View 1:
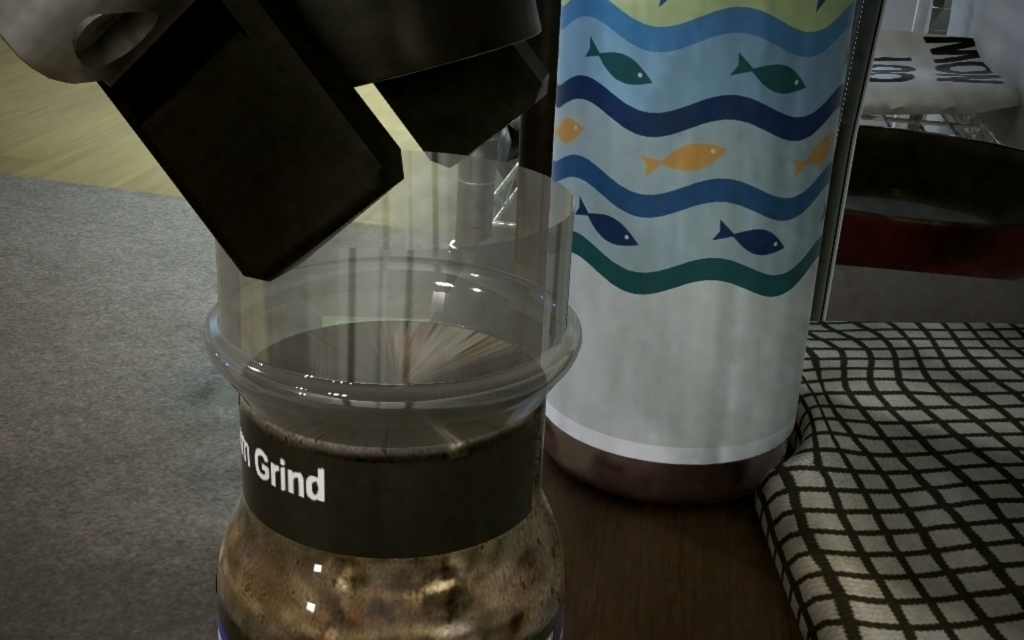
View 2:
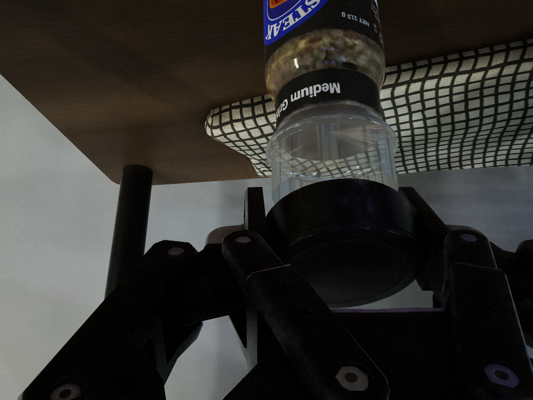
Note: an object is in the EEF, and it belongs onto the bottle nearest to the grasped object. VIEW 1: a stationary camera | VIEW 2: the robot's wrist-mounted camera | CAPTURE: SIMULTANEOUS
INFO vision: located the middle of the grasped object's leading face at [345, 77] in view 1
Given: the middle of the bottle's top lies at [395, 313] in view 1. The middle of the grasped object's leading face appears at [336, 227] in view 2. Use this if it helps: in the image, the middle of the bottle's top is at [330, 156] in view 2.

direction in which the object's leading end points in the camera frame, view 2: [-0.03, -0.77, 0.64]
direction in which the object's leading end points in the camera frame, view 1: [0.22, 0.94, 0.27]

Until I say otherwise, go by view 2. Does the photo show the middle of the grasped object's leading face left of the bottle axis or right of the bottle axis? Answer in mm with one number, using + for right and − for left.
0
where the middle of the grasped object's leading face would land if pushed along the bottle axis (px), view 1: [347, 309]

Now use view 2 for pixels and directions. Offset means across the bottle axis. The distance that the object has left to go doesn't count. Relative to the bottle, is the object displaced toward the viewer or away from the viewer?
Toward the viewer

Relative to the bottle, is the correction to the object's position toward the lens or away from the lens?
Away from the lens

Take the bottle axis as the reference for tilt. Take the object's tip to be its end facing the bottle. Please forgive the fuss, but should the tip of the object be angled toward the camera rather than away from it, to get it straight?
Yes
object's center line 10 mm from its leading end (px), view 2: [339, 250]
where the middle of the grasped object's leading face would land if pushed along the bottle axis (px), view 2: [329, 147]
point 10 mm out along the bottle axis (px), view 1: [396, 244]

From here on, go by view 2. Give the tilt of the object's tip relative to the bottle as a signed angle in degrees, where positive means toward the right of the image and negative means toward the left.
-4°

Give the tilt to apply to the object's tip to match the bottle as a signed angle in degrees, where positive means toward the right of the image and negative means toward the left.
+4°

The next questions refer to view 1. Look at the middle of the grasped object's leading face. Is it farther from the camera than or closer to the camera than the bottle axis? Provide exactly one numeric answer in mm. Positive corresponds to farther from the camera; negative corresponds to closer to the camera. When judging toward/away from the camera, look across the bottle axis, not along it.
1
